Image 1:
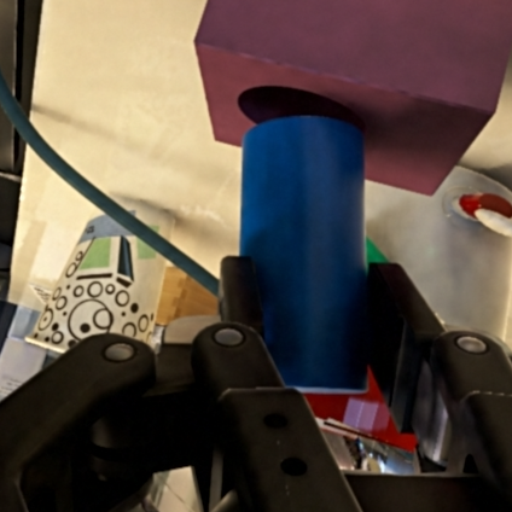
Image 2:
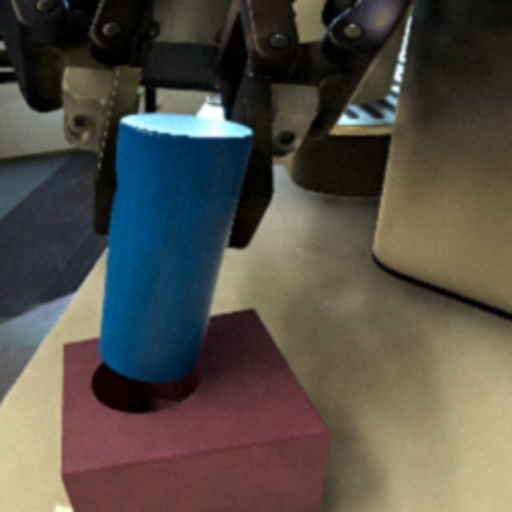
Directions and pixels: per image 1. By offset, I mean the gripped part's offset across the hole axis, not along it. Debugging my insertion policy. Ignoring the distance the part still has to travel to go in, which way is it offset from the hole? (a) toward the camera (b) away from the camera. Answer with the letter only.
a

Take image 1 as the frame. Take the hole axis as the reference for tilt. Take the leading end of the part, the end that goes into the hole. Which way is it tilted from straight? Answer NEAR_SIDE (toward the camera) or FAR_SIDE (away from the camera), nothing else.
FAR_SIDE

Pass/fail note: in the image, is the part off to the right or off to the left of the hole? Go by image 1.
Off to the right

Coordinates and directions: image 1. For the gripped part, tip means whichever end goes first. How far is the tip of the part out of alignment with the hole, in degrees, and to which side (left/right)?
15 degrees, left
